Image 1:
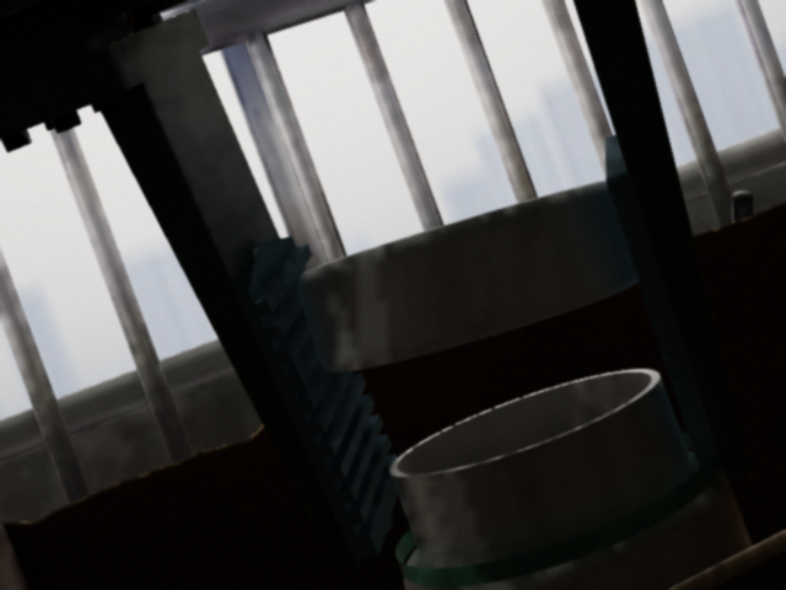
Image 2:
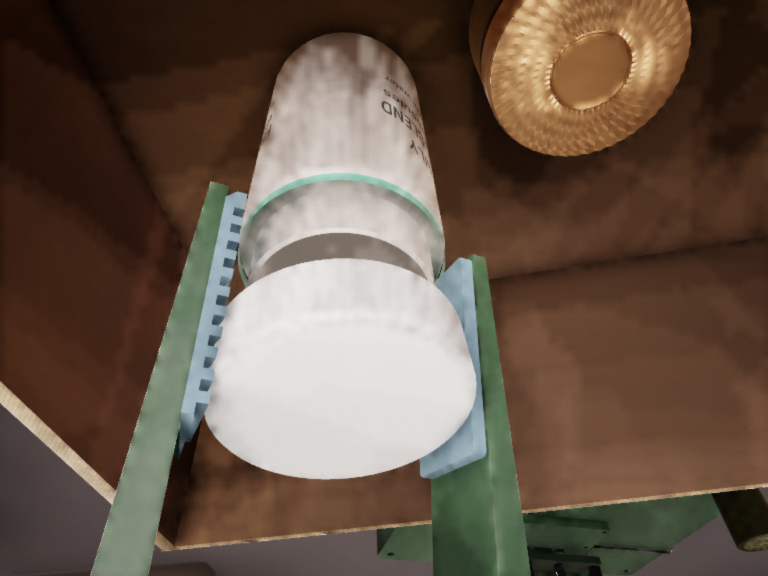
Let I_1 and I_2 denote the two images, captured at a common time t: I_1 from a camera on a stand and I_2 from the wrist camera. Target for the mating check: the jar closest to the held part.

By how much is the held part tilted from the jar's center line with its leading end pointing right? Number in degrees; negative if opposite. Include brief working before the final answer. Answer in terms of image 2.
Leading end at [339, 349]
10 mm back along its center line: [341, 388]
If it were straight, that would be at [338, 389]
The difference has a component of 3.4 px right
At about 5.22 px/mm, that's 3.4 / 5.22 = 0.7 mm
Its back end leans asin(0.7 / 10) = 4° that way, so its leading end points left
=> -4
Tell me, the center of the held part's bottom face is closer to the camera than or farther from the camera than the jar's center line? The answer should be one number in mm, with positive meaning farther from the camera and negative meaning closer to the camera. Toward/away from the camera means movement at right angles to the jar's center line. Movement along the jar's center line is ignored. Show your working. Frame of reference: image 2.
Image 2: leading end at [339, 349], jar at [342, 303]
Image 1: leading end at [483, 325], jar at [522, 420]
Let g be the gap along the axis, d the offset away from image 2's camera, and s the offset to the right in image 2
s ≈ -0.4 mm
In image 2 it looks 9.4 mm out along the axis: 0.7 g + 0.71 d = 9.4
In image 1 it looks 15.4 mm out along the axis: 0.98 g - 0.17 d + 0.02 s = 15.4
Solving: g = 15.4 mm, d = -1.9 mm
=> -1.9
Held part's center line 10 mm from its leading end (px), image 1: [464, 262]
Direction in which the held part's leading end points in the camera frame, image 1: [0.29, 0.96, 0.02]
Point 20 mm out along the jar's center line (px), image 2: [340, 373]
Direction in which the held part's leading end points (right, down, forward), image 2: [-0.11, -0.68, 0.73]
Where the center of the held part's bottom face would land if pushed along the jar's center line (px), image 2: [340, 297]
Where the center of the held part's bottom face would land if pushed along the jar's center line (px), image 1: [517, 419]
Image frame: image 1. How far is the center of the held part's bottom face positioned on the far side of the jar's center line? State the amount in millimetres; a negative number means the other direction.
1.8
